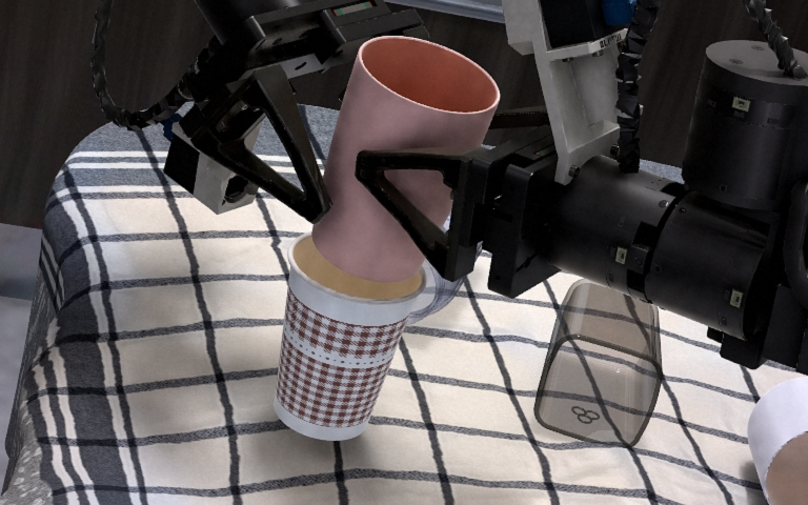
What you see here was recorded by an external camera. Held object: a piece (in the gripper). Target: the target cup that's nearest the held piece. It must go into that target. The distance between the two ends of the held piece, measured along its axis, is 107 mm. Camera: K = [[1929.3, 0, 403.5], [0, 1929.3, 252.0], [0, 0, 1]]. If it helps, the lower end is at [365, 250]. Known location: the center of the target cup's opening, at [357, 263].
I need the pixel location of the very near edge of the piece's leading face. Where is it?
[358, 279]
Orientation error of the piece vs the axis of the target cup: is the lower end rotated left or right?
left
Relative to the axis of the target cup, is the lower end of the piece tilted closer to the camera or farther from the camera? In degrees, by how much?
farther, 3°
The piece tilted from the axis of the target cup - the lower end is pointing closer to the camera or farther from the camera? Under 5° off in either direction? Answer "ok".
ok
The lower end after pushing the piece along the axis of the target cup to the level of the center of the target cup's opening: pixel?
[362, 263]
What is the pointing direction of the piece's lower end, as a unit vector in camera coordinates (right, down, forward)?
[-0.30, 0.81, 0.50]
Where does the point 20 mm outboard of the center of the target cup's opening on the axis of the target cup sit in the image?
[366, 230]
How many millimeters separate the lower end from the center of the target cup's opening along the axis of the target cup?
8 mm
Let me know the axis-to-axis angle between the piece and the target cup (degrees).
6°
